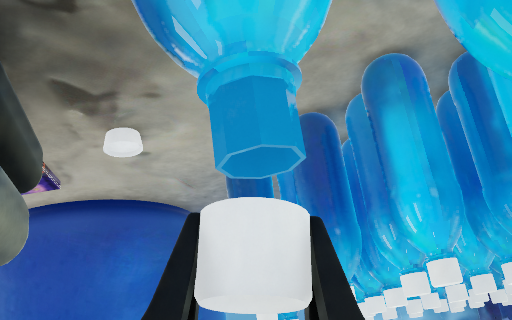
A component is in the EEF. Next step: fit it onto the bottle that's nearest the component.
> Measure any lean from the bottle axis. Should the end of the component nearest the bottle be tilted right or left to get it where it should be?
left
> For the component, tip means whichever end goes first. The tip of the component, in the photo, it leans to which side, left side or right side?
right
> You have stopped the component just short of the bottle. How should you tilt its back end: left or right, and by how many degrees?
Right, 8°
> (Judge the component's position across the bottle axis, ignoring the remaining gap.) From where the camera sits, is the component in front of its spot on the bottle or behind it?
behind
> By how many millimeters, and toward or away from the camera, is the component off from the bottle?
6.5 mm away from the camera.
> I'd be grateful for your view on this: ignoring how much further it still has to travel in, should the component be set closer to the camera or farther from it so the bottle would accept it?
closer
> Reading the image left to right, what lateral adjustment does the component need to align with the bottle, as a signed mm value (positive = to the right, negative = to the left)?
+3.9 mm
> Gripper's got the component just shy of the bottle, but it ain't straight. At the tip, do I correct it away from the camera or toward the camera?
Toward
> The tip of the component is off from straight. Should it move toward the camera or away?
toward
